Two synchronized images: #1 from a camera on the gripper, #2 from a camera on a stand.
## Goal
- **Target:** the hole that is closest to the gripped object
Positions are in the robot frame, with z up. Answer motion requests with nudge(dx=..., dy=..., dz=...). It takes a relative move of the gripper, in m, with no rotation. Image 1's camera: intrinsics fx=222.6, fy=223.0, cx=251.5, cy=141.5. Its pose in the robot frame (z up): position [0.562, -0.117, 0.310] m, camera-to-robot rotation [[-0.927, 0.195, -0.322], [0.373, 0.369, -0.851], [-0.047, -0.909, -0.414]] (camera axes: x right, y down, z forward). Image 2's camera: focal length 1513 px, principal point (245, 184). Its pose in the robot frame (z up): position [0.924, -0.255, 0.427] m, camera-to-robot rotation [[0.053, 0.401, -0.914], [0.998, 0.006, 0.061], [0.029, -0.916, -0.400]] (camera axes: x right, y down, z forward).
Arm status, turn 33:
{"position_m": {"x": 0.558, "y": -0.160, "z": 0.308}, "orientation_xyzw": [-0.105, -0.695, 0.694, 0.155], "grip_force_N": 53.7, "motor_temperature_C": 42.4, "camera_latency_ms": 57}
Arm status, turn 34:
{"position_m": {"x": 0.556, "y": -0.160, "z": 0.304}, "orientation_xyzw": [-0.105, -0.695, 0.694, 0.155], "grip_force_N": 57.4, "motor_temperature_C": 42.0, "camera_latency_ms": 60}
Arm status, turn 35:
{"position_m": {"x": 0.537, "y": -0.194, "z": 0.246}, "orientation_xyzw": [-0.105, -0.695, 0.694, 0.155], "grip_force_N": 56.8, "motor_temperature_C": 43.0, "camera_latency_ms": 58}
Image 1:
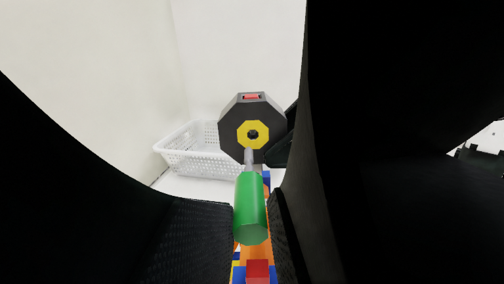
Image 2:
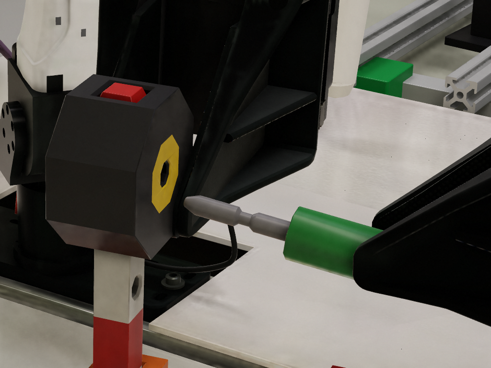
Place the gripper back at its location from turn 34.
nudge(dx=0.019, dy=0.034, dz=0.058)

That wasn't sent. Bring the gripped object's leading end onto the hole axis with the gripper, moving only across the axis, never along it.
nudge(dx=-0.003, dy=0.001, dz=0.006)
